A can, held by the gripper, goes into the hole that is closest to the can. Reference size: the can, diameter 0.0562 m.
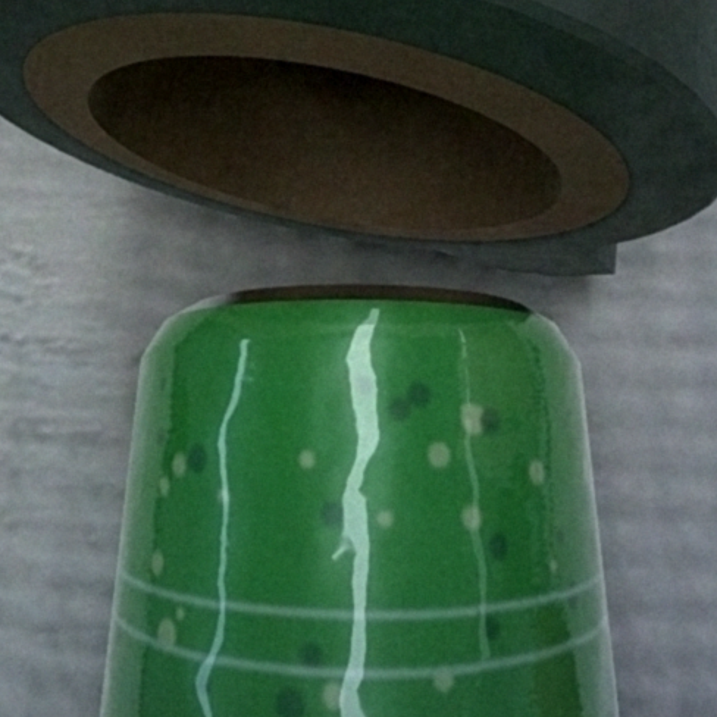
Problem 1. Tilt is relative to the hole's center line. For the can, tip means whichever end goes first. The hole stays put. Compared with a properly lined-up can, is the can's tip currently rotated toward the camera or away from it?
The tip is rotated 4° away from the camera.
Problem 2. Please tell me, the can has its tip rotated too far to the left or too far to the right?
Too far to the left.
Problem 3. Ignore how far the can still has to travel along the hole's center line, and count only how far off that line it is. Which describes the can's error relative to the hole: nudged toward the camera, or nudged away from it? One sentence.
It's nudged away from the camera.
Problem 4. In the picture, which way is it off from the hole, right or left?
right
